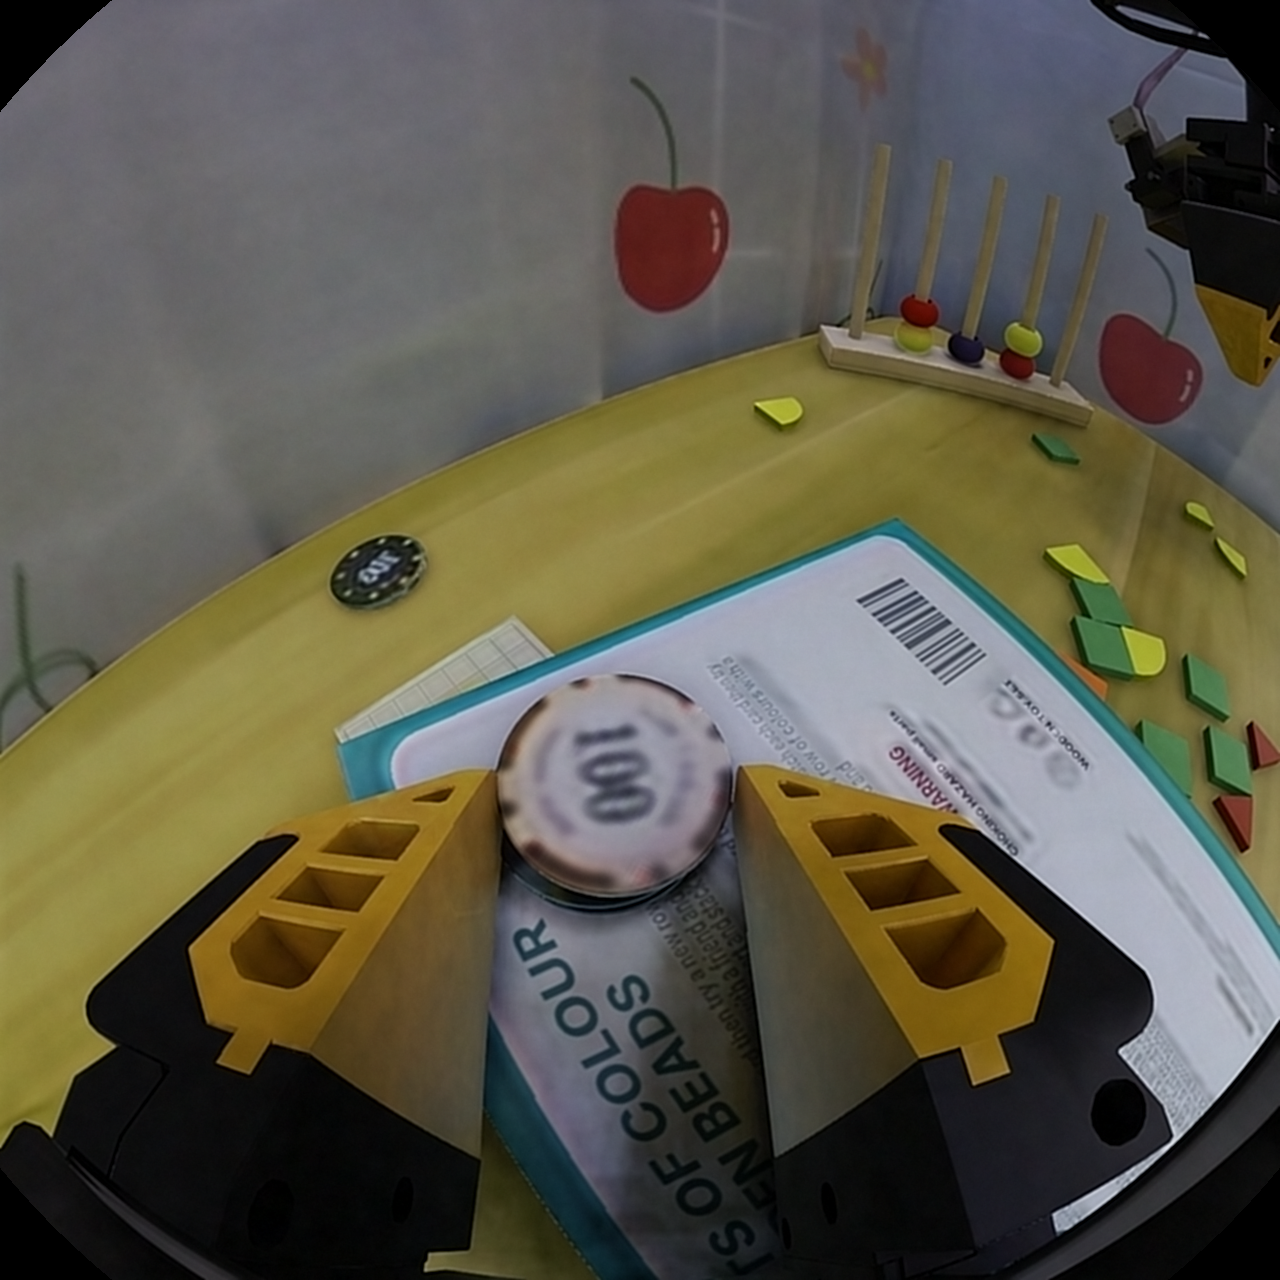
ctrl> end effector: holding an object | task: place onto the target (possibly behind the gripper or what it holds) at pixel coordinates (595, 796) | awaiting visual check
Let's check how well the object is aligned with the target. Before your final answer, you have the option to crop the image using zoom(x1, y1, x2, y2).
zoom(270, 490, 790, 1010)
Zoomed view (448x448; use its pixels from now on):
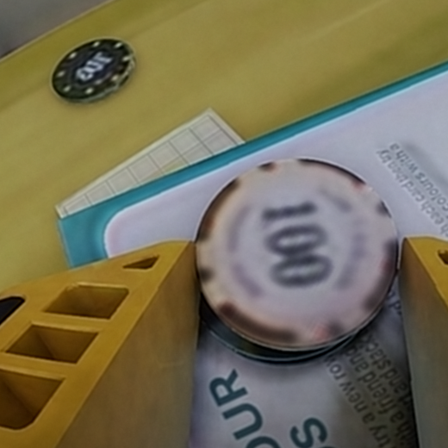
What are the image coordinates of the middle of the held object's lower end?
(296, 251)
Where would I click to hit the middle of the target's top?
(280, 264)
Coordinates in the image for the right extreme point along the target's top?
(376, 250)
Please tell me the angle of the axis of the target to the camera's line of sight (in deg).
26°
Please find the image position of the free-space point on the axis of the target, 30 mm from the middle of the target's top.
(267, 181)
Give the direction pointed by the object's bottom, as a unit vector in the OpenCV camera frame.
[0.01, 0.56, 0.83]
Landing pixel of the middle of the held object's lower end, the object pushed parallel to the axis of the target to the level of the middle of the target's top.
(297, 262)
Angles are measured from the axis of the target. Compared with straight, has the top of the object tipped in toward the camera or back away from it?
It has tipped 7 degrees in toward the camera.
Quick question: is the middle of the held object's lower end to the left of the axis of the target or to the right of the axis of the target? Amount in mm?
right, 3.5 mm
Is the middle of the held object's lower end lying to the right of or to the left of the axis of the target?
right
